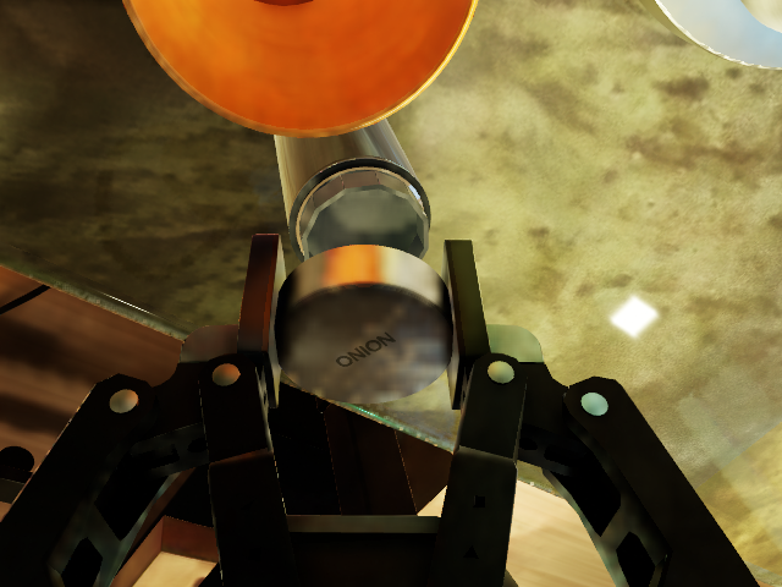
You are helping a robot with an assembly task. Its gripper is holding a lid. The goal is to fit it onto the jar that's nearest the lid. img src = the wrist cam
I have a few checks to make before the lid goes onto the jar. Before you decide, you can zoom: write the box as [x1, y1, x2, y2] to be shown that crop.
[170, 90, 490, 410]
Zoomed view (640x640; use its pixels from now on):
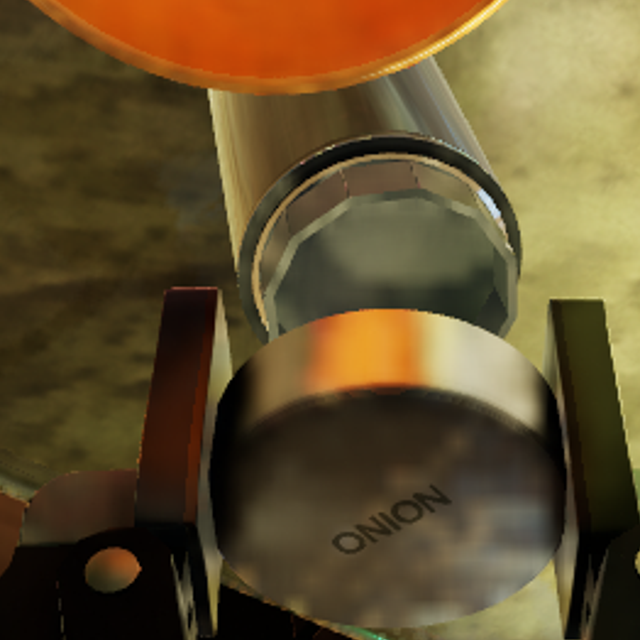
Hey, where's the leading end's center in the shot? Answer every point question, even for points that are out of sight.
[389, 443]
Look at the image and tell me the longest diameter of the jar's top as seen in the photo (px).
259 px
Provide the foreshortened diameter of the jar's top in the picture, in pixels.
217 px
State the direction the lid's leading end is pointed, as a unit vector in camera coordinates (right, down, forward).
[-0.03, -0.69, 0.72]
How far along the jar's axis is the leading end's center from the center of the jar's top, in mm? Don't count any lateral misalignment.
32.1 mm
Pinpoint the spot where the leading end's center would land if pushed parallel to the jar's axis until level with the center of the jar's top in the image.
[351, 309]
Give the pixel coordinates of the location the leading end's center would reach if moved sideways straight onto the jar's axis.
[437, 438]
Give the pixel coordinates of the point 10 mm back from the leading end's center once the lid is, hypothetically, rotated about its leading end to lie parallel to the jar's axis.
[403, 493]
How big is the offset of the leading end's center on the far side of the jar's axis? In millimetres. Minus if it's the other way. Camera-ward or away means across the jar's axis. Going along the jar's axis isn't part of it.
-1.5
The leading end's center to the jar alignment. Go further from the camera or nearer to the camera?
further
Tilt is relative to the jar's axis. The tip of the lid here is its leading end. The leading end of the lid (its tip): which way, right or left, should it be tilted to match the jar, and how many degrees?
Left, 11.3°
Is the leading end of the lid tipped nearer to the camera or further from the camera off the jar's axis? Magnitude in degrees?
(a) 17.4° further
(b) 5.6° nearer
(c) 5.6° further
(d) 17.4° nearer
b
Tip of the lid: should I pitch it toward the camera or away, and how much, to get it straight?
Away, 5.6°
